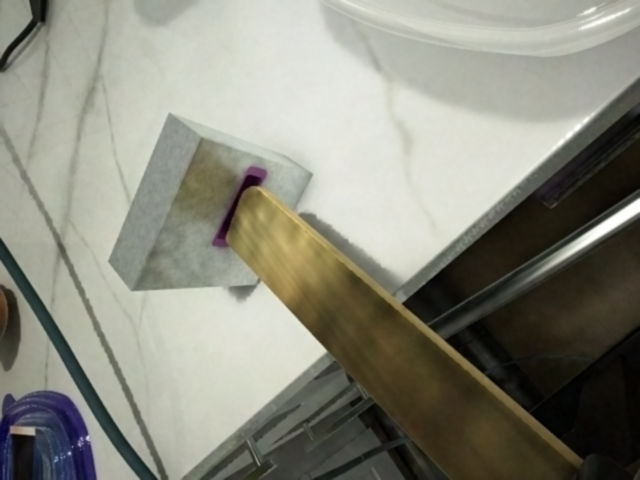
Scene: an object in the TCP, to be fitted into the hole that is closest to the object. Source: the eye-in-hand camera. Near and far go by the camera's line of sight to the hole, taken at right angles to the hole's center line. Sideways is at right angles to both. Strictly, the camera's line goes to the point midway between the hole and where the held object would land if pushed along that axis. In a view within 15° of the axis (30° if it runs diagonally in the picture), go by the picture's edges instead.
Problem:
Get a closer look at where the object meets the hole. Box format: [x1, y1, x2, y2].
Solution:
[130, 60, 420, 350]
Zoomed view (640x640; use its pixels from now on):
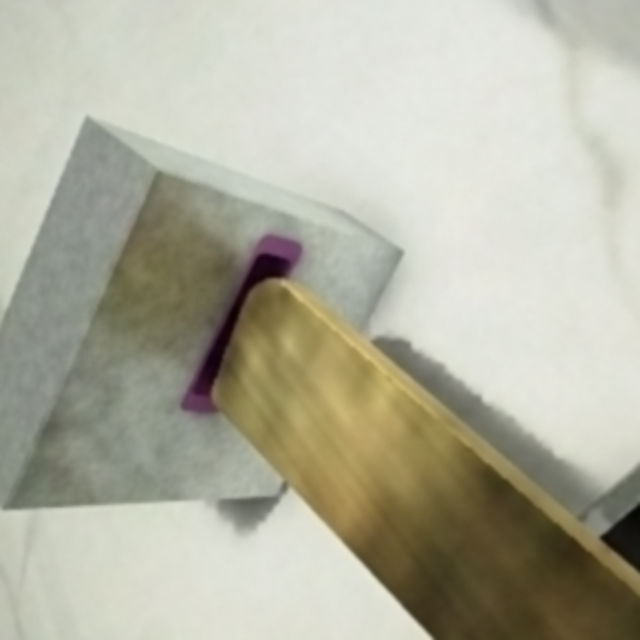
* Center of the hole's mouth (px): [241, 327]
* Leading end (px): [244, 330]
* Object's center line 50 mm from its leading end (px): [377, 465]
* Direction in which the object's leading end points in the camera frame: [-0.55, -0.47, 0.69]
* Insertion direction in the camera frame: [-0.69, -0.53, 0.49]
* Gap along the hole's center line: 3.1 mm
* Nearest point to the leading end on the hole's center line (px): [251, 335]
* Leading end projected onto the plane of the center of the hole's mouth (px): [235, 322]
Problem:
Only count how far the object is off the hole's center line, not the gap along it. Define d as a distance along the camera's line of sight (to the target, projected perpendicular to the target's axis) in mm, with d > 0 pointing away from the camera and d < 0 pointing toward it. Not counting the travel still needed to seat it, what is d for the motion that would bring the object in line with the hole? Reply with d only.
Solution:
2.4
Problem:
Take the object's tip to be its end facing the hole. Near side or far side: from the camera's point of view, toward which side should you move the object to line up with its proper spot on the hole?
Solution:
Far side
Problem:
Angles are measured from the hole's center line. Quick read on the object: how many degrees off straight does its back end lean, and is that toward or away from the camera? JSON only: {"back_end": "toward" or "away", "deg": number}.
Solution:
{"back_end": "toward", "deg": 15}
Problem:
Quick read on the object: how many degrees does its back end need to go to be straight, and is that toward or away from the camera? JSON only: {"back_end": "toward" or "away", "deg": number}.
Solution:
{"back_end": "away", "deg": 15}
